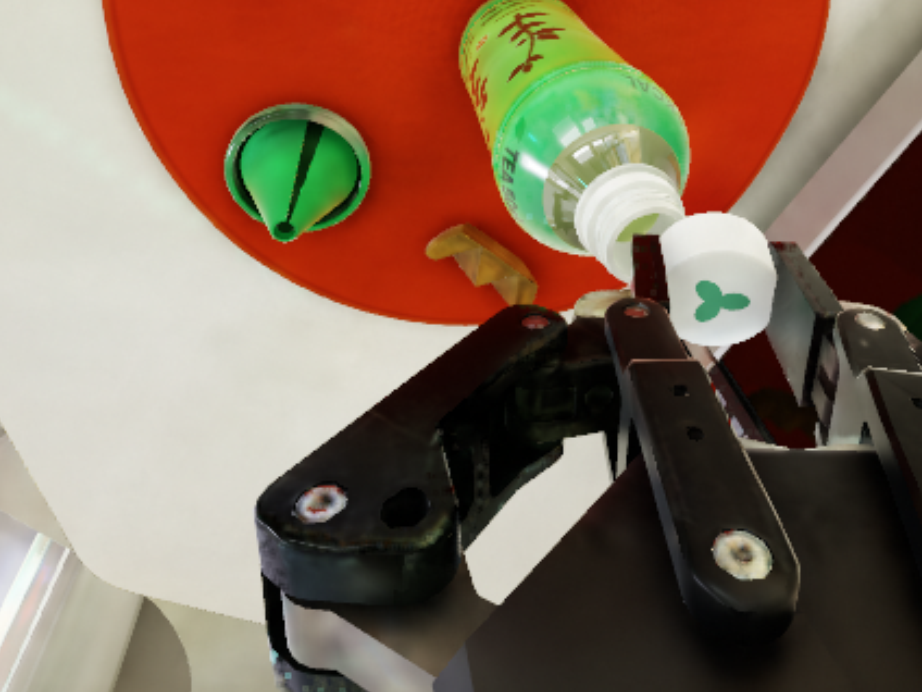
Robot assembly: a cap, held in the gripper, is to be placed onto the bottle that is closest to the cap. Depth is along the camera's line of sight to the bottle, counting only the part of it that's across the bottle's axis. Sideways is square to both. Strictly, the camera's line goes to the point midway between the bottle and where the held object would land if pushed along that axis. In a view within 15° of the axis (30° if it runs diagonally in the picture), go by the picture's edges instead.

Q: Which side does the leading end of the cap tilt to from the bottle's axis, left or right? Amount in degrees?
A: 16.5 degrees right
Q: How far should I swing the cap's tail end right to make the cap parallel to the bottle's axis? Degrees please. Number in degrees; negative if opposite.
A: 16.5
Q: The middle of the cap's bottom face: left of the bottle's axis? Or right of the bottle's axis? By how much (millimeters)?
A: 11.0 mm right
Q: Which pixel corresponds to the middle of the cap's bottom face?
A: x=709, y=259
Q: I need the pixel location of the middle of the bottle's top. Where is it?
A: x=650, y=247
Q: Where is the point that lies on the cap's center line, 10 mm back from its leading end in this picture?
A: x=714, y=284
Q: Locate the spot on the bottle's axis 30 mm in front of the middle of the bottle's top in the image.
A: x=693, y=314
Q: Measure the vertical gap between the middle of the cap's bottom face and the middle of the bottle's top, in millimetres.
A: 13.3
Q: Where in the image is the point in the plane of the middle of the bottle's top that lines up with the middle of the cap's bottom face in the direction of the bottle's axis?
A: x=689, y=234
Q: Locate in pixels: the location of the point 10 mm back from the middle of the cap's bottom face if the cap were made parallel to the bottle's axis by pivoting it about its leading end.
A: x=726, y=281
